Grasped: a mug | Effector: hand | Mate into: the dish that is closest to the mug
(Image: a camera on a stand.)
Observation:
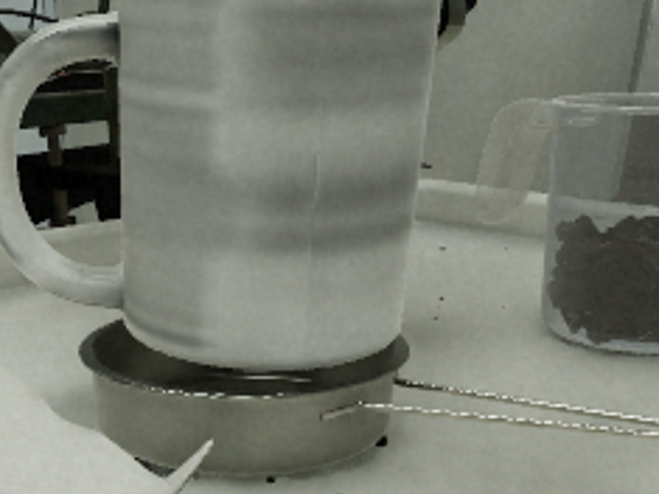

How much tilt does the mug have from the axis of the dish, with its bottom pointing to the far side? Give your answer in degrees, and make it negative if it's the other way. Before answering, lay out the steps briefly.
If it were straight, the mug would be seen about 75° from end-on
It's seen about 71° from end-on
Its back end leans 75 - 71 = 4° to the near side, so its bottom points to the far side
Answer: 4
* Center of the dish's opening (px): [242, 342]
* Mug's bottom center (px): [260, 322]
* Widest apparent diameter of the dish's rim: 303 px
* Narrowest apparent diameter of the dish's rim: 85 px
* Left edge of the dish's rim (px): [93, 341]
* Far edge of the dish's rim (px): [244, 304]
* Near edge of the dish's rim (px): [240, 390]
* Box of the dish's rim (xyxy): [91, 305, 395, 390]
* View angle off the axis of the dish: 74°
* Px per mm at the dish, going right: 3.3
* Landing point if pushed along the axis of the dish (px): [260, 341]
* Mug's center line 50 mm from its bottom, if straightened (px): [264, 143]
